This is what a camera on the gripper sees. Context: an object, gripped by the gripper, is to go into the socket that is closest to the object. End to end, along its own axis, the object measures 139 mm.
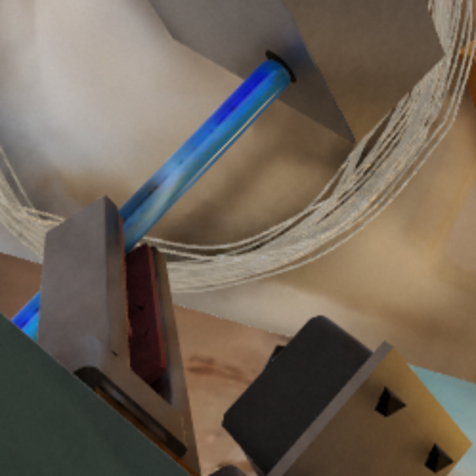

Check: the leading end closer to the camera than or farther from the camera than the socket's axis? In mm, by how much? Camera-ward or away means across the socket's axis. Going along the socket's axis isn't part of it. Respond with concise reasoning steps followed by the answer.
Leading end at (281, 68), socket at (280, 66)
Gap along the axis ≈ 1.4 mm
Pushed straight in, it lands at (285, 64)
Its miss has a component of 4.8 px closer to the camera
Scale that way ≈ 1.16 px/mm
Offset = 4.8 / 1.16 = 4.1 mm
Final answer: 4.1 mm closer
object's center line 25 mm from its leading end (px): (214, 136)
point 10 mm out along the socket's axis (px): (253, 92)
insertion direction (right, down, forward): [0.71, -0.67, 0.22]
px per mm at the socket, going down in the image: 3.8
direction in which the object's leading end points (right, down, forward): [0.69, -0.69, 0.22]
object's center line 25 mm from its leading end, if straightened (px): (211, 134)
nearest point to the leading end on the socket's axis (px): (277, 70)
